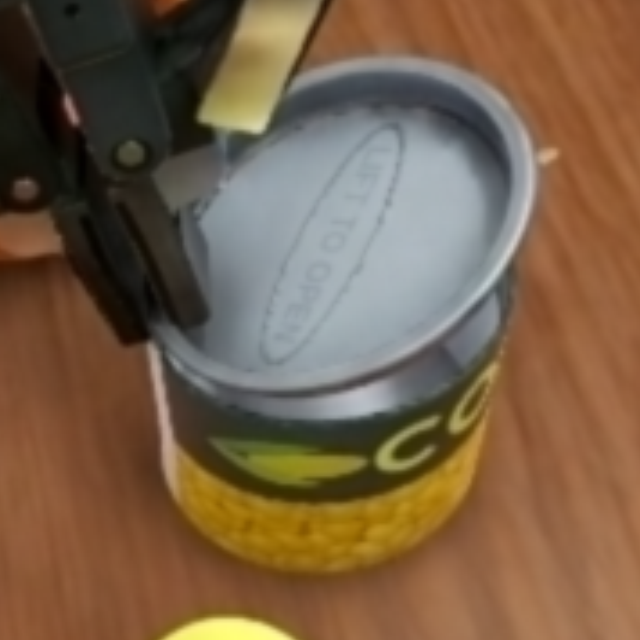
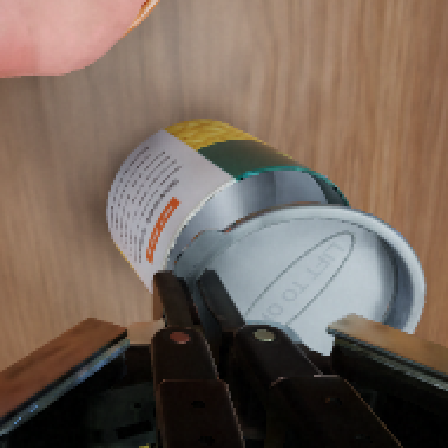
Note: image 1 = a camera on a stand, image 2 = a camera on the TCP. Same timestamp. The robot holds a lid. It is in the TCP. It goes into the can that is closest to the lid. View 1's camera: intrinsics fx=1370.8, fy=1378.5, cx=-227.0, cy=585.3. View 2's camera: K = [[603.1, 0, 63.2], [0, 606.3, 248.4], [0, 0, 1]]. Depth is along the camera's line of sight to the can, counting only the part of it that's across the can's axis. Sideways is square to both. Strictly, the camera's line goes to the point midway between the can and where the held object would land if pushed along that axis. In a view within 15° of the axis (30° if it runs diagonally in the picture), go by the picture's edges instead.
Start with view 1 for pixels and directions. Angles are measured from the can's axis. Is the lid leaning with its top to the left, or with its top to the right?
Top to the left

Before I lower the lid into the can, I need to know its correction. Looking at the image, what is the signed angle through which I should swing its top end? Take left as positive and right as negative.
-17°

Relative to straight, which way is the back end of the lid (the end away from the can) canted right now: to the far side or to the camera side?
Camera side

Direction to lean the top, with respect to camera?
Away from the camera.

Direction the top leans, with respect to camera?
Toward the camera.

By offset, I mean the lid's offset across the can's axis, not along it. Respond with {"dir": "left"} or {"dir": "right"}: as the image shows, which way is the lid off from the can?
{"dir": "right"}

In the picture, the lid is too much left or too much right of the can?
Too much right

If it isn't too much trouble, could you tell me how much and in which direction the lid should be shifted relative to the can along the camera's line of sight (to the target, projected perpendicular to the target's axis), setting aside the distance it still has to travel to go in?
3 mm away from the camera

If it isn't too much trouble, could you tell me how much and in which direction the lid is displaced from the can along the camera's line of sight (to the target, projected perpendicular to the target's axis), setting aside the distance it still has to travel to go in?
3 mm toward the camera

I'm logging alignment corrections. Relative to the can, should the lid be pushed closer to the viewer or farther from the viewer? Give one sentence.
It should be pushed farther from the viewer.
